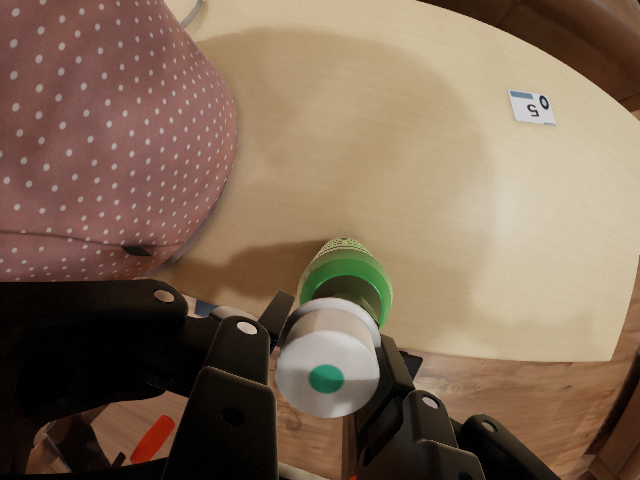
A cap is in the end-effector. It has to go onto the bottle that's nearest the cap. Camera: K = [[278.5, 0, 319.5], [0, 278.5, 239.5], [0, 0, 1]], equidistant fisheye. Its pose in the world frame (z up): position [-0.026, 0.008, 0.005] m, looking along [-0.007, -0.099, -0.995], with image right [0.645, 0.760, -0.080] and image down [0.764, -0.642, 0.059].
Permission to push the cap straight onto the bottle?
Not yet. Move the cap 6 mm right and 4 mm away from the camera. Then push it straight on.
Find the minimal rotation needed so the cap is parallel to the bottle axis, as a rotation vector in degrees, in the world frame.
[0, 0, 0]
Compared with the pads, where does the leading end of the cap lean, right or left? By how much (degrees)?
2.5° right
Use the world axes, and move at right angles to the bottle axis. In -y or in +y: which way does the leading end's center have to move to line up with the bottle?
+y
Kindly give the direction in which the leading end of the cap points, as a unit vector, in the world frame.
[0.00, 0.00, -1.00]
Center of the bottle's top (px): x=346, y=334
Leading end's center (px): x=329, y=344
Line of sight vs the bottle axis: 22.9°
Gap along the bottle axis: 19 mm
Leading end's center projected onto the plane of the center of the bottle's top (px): x=332, y=325
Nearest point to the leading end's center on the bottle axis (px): x=347, y=355
